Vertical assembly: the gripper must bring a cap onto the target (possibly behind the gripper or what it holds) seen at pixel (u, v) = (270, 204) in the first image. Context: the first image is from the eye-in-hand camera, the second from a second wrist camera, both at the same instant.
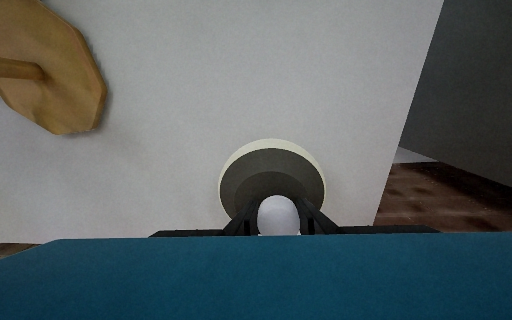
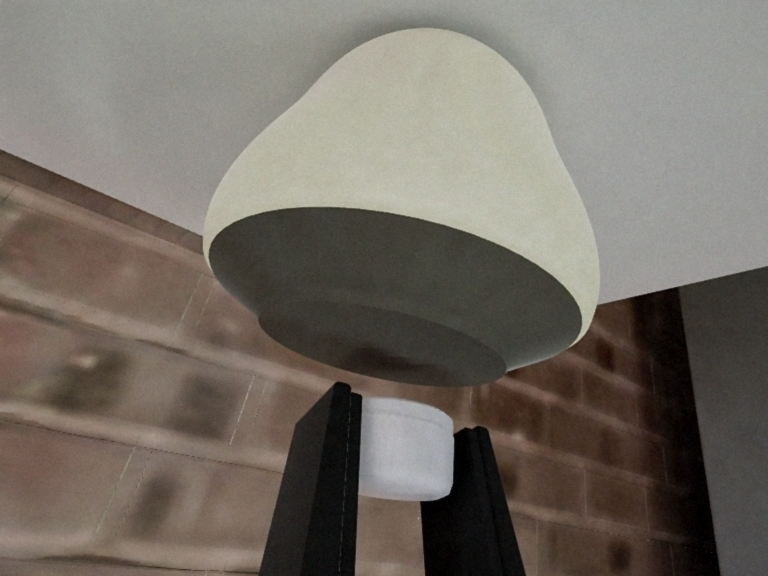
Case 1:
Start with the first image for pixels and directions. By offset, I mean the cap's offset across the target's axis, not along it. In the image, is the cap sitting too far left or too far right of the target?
Right
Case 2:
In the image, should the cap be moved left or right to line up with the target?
Left
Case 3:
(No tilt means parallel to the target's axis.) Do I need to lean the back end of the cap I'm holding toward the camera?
No.
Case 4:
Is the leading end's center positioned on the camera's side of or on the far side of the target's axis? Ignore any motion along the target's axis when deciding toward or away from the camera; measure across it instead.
camera's side
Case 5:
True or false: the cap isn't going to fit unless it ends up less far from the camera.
False
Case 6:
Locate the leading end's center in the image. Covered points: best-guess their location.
x=277, y=212
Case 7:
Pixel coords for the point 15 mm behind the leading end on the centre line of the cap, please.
x=278, y=224
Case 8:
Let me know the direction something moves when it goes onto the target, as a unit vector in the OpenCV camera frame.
[0.07, -0.38, 0.92]
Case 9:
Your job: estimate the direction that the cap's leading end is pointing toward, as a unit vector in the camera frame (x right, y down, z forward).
[0.10, -0.18, 0.98]
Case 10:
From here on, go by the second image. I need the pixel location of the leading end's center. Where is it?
x=393, y=417
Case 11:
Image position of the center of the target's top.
x=379, y=353
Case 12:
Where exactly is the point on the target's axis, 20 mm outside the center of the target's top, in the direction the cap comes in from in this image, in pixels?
x=364, y=425
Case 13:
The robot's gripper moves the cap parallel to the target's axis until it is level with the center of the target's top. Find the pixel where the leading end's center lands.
x=403, y=357
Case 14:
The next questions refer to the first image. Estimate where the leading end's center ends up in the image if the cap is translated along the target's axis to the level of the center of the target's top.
x=276, y=200
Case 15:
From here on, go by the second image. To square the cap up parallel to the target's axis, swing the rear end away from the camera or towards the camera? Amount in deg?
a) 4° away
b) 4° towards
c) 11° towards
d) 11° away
d
